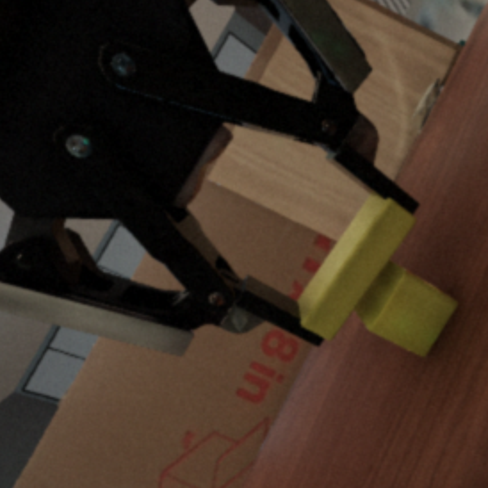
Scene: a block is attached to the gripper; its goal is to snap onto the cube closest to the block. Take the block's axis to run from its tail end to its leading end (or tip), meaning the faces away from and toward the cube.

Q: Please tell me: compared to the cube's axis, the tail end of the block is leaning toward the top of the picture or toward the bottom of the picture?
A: up
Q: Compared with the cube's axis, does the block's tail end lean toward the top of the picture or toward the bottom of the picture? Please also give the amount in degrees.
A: up, 4°
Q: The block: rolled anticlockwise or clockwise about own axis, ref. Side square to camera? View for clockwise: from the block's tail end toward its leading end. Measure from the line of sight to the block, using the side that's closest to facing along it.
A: clockwise
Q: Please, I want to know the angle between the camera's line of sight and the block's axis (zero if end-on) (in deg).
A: 71°
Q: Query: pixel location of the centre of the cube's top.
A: [376, 291]
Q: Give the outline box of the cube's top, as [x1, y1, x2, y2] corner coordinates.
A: [351, 256, 406, 332]
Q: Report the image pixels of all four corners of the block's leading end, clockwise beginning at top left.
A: [397, 211], [419, 220], [331, 342], [322, 317]
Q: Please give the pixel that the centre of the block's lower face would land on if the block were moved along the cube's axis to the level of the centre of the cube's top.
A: [379, 280]
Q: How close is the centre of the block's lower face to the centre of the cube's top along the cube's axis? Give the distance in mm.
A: 7 mm
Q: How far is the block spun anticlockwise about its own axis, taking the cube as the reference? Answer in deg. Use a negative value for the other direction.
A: -4
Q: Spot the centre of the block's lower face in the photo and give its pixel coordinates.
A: [366, 273]
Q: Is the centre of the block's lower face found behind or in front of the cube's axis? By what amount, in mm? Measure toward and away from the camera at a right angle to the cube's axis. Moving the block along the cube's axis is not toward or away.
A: behind, 3 mm
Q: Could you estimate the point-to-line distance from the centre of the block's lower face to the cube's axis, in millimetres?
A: 5 mm
